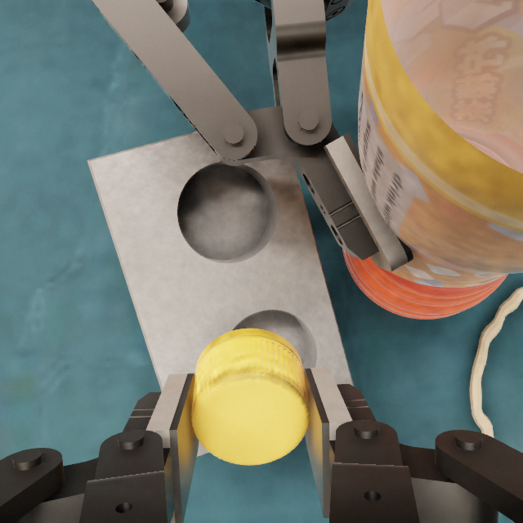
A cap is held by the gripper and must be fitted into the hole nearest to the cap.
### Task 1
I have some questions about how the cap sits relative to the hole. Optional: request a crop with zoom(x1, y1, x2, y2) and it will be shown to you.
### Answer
zoom(100, 200, 360, 460)
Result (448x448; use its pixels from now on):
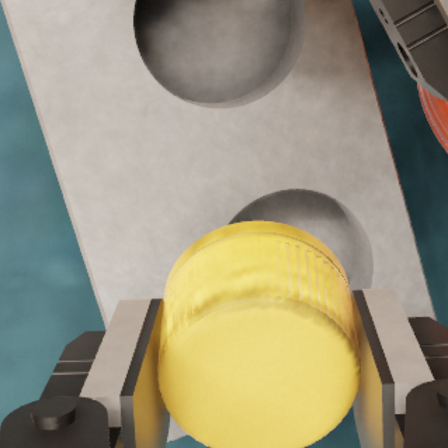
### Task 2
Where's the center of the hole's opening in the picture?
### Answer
[293, 272]
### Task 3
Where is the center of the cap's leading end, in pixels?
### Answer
[257, 301]
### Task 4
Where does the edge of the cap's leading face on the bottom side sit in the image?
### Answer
[256, 377]
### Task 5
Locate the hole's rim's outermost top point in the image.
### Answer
[293, 188]
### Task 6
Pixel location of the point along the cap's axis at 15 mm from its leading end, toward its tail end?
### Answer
[259, 360]
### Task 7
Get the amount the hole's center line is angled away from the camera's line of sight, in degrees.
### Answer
20.0
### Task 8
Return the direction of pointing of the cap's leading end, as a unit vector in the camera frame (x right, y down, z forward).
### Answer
[-0.04, -0.40, 0.92]
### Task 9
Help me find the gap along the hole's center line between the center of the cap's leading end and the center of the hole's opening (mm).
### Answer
30.6
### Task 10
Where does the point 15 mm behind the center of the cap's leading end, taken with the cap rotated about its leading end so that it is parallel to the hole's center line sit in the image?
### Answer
[277, 330]
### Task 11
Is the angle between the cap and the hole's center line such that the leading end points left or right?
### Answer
right
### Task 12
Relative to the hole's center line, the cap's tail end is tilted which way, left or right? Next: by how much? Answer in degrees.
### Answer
9.8° left
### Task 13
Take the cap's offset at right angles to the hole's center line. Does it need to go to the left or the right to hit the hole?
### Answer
right
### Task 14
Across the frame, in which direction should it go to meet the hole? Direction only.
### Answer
right
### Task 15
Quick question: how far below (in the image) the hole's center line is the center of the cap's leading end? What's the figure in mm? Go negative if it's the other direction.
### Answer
-3.7
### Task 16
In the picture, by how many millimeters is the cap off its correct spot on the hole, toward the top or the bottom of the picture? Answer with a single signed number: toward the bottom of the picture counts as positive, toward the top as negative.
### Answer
-3.7 mm
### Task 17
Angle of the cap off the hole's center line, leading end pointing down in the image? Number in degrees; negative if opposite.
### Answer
-18.2
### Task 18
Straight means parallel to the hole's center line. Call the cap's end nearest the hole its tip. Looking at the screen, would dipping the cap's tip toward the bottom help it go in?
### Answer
Yes
